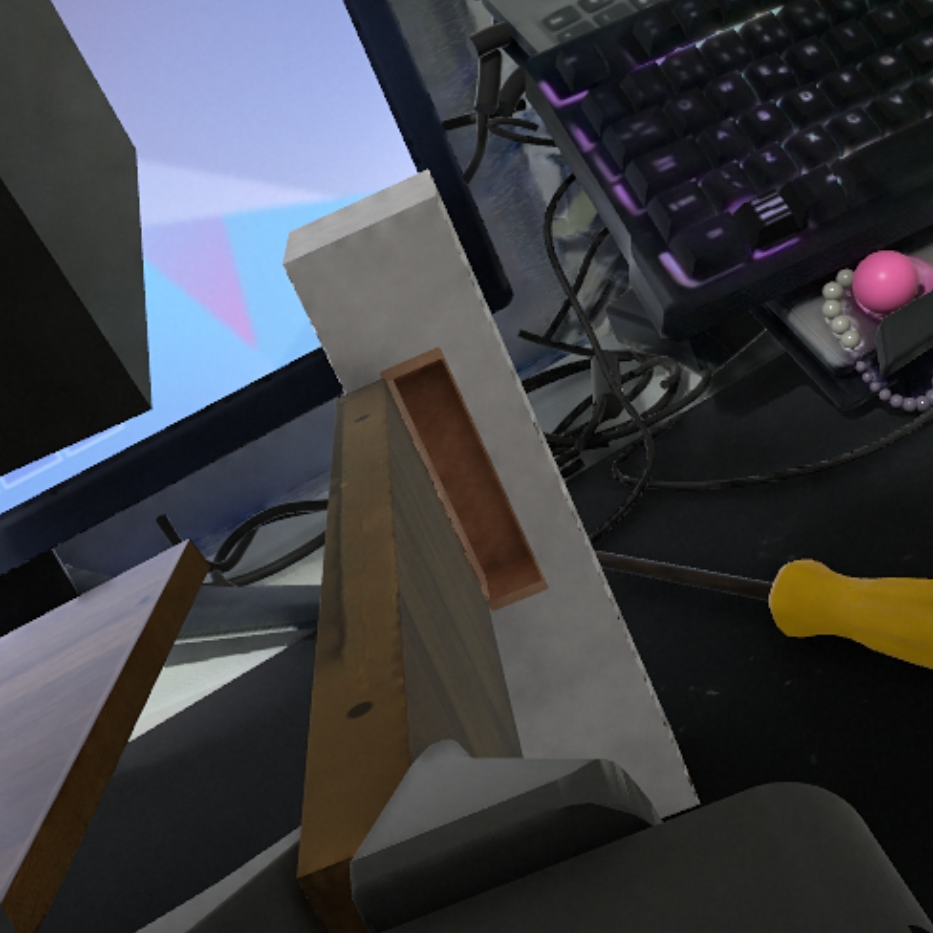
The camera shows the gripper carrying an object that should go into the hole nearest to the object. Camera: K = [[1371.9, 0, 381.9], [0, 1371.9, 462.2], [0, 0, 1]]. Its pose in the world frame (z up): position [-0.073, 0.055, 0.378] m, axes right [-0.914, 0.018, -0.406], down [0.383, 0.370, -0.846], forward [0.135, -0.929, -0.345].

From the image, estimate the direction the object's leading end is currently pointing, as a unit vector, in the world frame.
[0.04, -1.00, -0.09]
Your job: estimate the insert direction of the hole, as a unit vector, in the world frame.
[0.00, -1.00, 0.00]
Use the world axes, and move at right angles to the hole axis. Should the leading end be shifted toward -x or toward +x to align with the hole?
-x
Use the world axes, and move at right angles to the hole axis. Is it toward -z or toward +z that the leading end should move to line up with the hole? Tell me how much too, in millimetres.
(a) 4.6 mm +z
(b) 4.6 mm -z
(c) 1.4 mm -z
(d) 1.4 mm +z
b
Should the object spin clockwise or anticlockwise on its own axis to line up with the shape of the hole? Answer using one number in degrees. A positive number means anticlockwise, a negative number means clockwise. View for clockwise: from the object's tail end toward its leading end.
0
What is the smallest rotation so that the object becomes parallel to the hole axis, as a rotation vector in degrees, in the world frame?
[-5, 0, -2]
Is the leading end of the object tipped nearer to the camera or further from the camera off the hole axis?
Further
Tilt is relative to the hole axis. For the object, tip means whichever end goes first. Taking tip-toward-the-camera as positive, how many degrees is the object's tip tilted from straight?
-6 degrees
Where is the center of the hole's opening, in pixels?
[466, 484]
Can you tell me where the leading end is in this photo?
[414, 503]
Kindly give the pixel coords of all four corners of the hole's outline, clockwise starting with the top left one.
[386, 382], [441, 358], [542, 580], [489, 601]
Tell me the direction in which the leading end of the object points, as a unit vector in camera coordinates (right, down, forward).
[-0.01, -0.28, 0.96]
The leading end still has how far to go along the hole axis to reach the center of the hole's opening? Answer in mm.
9.8 mm
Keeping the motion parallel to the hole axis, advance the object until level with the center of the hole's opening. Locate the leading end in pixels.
[412, 488]
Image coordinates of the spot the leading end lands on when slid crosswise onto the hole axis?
[469, 499]
